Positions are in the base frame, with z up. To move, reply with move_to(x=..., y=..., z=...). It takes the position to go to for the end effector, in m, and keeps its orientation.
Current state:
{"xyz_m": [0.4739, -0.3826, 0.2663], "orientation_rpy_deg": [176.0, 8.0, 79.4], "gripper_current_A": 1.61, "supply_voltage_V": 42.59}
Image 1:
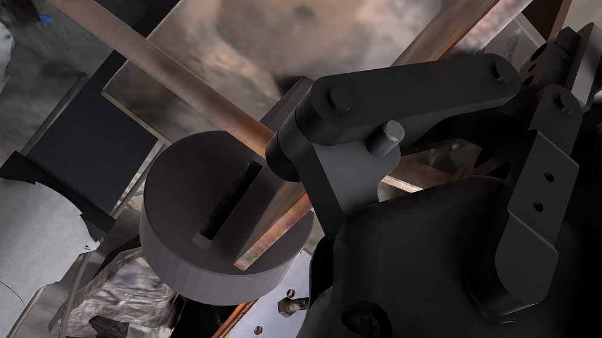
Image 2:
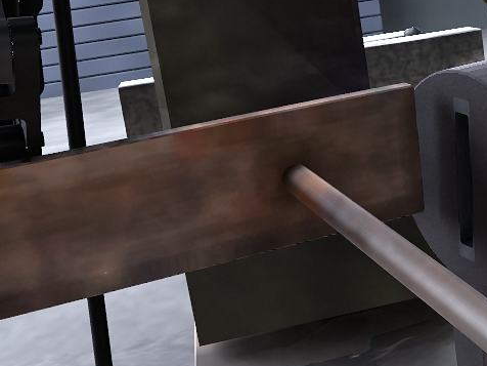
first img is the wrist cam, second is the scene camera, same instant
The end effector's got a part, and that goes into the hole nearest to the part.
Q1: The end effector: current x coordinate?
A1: 0.4739
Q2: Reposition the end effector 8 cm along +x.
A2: move_to(x=0.5539, y=-0.3826, z=0.2663)
